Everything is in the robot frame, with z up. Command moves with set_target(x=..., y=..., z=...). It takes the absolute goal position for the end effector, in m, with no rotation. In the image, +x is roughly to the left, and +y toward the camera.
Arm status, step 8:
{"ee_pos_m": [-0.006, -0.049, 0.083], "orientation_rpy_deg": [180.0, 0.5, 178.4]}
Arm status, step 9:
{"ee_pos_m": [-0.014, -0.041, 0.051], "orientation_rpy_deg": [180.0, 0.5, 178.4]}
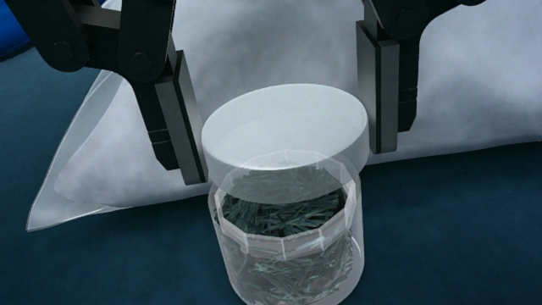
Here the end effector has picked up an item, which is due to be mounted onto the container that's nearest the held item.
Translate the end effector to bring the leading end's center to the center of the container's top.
set_target(x=-0.010, y=-0.035, z=0.040)

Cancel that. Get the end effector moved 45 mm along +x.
set_target(x=0.031, y=-0.041, z=0.051)
